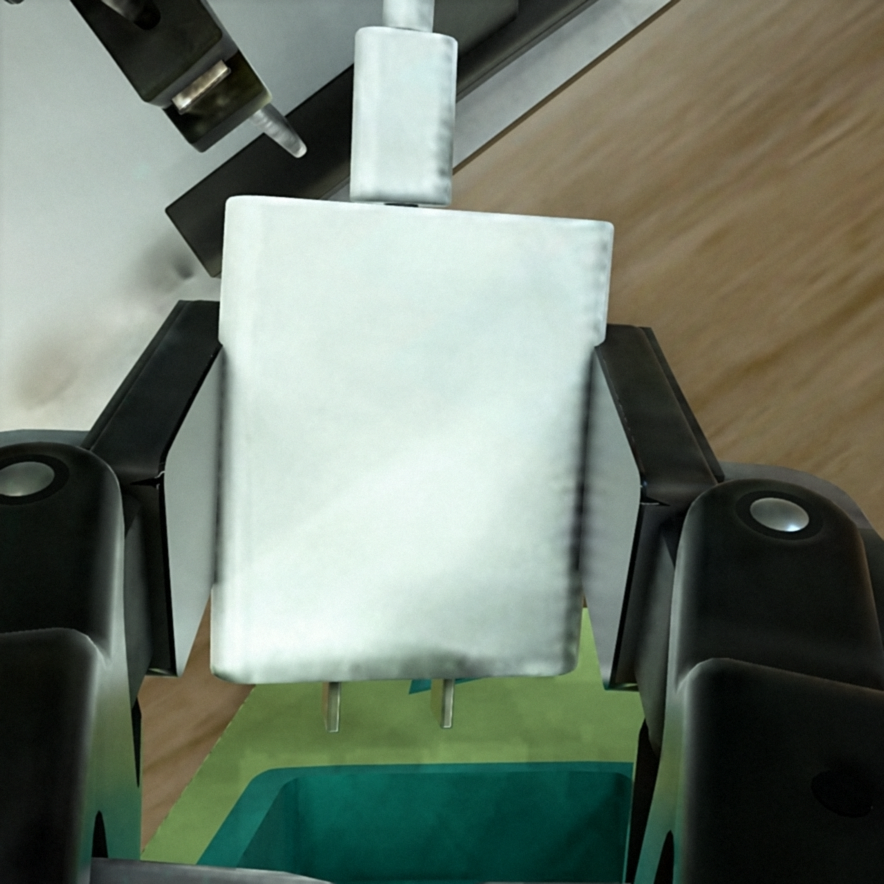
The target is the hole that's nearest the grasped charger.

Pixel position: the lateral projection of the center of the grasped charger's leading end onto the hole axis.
(444, 732)

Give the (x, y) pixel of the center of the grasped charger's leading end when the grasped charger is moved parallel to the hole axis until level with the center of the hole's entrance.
(390, 810)

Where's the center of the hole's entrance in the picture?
(448, 824)

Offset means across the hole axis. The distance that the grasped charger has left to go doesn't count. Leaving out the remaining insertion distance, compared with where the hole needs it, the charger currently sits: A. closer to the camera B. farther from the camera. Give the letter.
B

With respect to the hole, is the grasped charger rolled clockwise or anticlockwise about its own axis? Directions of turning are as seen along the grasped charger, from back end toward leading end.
anticlockwise

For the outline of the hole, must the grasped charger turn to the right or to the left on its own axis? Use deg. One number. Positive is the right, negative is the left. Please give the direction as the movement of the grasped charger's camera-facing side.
-16

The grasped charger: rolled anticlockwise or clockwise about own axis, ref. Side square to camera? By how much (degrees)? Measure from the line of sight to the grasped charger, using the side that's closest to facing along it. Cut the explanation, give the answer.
11 deg anticlockwise

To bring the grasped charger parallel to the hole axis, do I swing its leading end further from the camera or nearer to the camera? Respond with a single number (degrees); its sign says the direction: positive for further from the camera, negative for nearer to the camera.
-1

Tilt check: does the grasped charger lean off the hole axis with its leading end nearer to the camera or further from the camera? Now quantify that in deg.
1 deg further

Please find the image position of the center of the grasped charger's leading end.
(386, 721)

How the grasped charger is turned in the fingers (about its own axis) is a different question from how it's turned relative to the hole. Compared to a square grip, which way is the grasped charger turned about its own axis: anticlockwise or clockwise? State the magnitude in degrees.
12 deg anticlockwise

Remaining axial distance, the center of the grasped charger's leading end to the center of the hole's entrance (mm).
10.5 mm

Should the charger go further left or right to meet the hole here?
right

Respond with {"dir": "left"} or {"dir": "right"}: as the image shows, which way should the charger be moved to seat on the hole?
{"dir": "right"}

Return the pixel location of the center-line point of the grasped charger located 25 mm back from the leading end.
(396, 504)

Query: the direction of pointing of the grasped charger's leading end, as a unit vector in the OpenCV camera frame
[-0.05, 0.99, 0.13]
